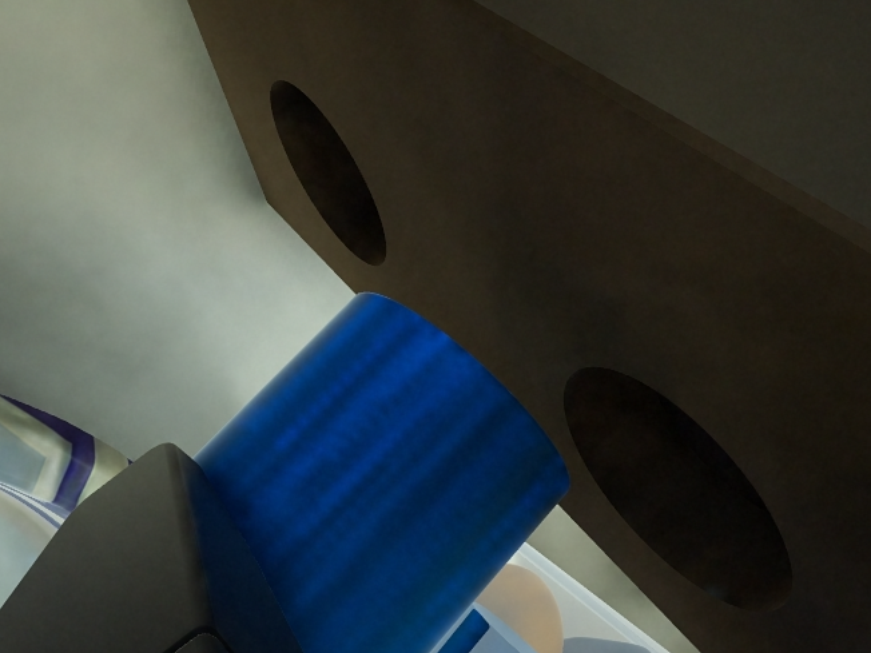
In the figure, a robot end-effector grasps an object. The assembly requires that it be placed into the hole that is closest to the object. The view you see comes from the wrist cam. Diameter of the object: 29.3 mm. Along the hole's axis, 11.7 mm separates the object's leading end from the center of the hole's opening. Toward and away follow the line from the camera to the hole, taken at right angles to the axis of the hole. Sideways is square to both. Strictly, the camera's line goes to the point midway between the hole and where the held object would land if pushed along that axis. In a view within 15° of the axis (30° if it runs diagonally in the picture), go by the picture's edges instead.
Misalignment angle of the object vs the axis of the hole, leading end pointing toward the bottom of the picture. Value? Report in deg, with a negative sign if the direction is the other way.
-11
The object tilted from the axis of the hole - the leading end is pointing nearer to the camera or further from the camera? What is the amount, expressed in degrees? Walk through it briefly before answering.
If it were straight, the object would be seen about 74° from end-on
It's seen about 78° from end-on
Its back end leans 78 - 74 = 4° further from the camera, so its leading end points nearer to the camera
Answer: Nearer, 4°
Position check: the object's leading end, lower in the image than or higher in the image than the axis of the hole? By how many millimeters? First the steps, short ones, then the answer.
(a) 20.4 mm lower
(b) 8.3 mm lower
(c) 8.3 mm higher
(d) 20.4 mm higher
Leading end at (460, 392), hole at (663, 489)
Gap along the axis ≈ 11.7 mm
Pushed straight in, it lands at (545, 332)
Its miss has a component of 196.1 px toward the top of the picture
Scale that way ≈ 9.61 px/mm
Offset = 196.1 / 9.61 = 20.4 mm
Answer: d
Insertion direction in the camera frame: [0.80, -0.55, 0.26]
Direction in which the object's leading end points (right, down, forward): [0.67, -0.71, 0.21]
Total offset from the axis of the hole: 20.5 mm
